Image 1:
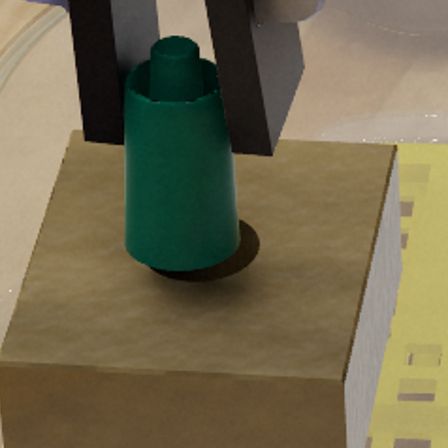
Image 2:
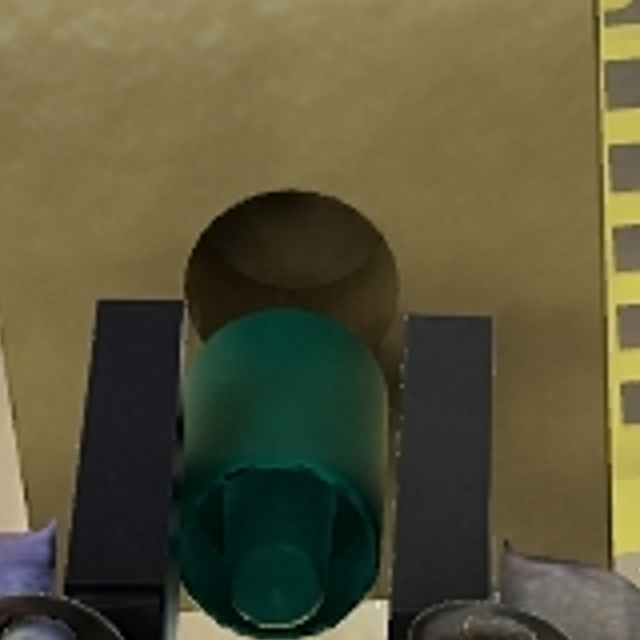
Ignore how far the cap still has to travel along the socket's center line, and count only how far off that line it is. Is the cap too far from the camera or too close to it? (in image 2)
Too far from the camera, by 8 mm.

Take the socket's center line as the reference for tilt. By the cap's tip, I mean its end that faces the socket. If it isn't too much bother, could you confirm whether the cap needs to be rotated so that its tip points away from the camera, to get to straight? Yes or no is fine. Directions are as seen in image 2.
No
